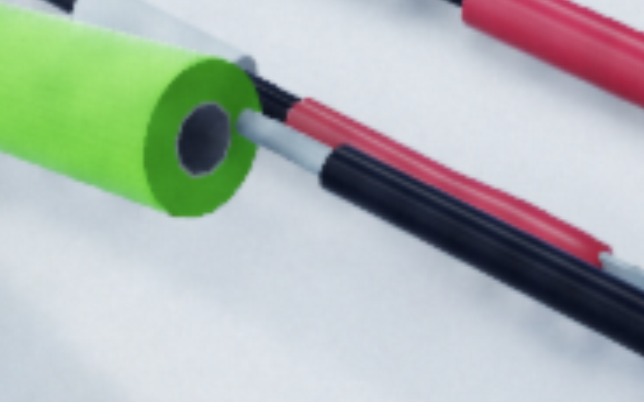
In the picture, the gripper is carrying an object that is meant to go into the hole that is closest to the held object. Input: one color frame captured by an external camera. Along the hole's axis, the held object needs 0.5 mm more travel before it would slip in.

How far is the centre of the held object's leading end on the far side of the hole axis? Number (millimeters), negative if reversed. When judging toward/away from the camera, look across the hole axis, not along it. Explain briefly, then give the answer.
Leading end at [245, 121], hole at [204, 139]
Gap along the axis ≈ 0.5 mm
Pushed straight in, it lands at [240, 120]
Its miss has a component of 29.1 px away from the camera
Scale that way ≈ 8.27 px/mm
Offset = 29.1 / 8.27 = 3.5 mm
=> +3.5

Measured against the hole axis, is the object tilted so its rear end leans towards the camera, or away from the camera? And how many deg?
6° away
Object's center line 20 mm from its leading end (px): [437, 219]
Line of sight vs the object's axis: 54°
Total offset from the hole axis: 4.3 mm
